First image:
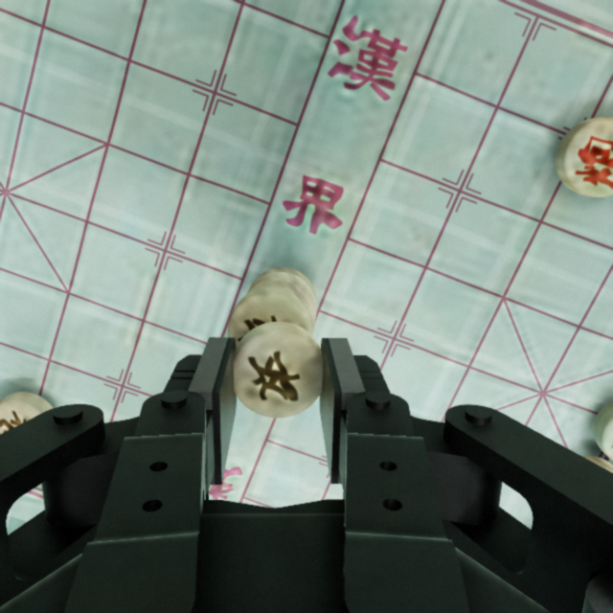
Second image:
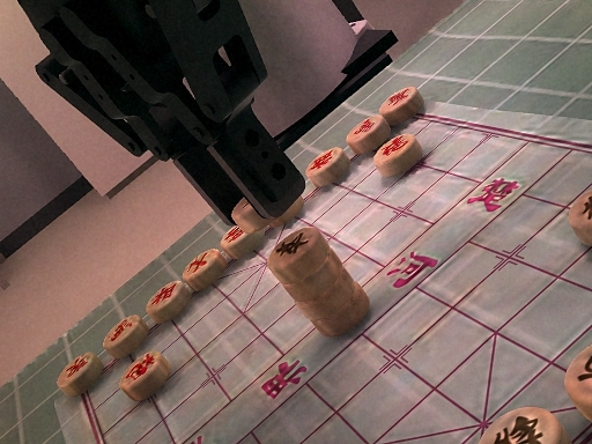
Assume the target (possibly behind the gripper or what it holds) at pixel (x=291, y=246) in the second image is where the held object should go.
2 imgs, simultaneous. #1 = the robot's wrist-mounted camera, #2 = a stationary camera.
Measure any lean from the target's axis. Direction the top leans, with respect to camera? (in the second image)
Away from the camera.

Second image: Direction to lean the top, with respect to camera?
Toward the camera.

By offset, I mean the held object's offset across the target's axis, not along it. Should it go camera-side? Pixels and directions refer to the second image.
Yes.

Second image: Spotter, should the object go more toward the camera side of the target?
Yes

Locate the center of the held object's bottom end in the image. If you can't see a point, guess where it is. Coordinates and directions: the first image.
(278, 362)

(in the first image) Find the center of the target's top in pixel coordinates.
(268, 334)

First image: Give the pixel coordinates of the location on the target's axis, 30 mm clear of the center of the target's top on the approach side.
(254, 373)

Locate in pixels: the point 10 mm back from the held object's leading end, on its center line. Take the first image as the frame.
(278, 377)

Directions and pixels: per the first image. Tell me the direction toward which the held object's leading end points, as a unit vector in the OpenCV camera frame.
[-0.04, -0.30, 0.95]

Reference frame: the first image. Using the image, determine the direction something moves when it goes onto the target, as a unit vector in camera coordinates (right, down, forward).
[0.05, -0.28, 0.96]

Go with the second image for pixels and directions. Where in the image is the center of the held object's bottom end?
(270, 214)

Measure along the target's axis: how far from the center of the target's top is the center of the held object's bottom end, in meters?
0.014 m

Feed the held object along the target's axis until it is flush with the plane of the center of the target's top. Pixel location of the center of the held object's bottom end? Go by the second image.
(289, 240)

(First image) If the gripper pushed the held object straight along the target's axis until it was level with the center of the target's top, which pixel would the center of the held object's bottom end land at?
(282, 345)
